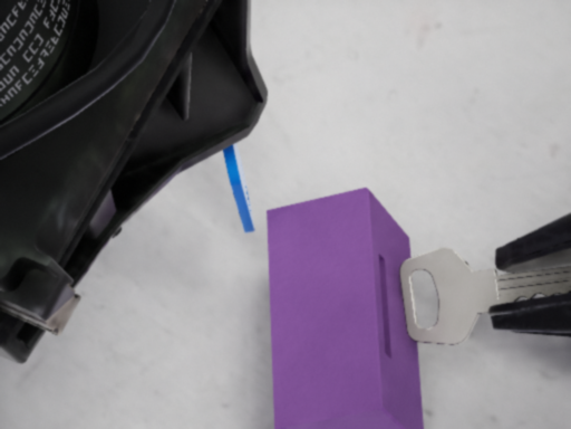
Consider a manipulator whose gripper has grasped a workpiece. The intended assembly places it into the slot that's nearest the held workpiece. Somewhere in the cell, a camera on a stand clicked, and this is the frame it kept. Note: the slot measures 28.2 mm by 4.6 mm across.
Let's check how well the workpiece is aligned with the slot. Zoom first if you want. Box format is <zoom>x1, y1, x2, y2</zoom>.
<zoom>271, 129, 571, 429</zoom>
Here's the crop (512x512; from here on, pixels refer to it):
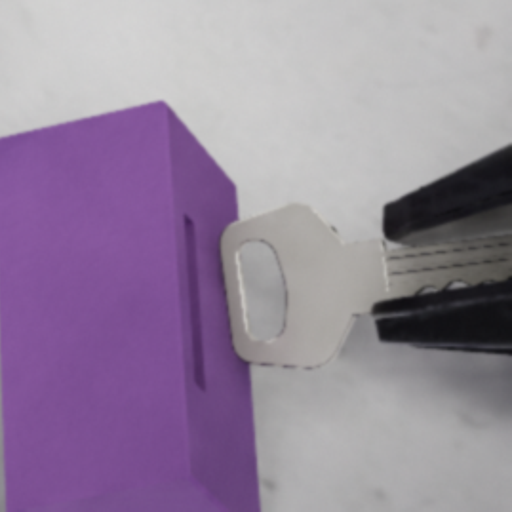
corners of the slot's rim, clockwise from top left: [183, 211], [194, 223], [205, 394], [195, 383]

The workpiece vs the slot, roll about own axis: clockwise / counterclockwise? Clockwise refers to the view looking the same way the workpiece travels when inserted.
counterclockwise

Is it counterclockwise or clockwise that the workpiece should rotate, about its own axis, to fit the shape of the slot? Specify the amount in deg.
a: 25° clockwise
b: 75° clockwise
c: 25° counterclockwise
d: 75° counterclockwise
a

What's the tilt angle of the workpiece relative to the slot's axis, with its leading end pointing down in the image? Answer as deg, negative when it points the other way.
-5
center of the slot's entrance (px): [194, 302]
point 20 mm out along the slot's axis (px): [321, 275]

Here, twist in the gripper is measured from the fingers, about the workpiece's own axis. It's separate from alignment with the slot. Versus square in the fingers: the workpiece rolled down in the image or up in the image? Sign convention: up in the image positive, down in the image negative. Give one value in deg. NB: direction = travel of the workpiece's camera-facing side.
-7
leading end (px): [226, 295]

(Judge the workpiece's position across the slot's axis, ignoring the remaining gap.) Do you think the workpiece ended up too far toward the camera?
No

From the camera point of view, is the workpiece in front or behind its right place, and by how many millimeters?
Behind, 13.8 mm

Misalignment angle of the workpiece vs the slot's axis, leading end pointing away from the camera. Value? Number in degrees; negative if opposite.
-1
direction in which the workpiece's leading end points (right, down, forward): [-0.94, 0.13, 0.31]
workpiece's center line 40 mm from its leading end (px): [483, 263]
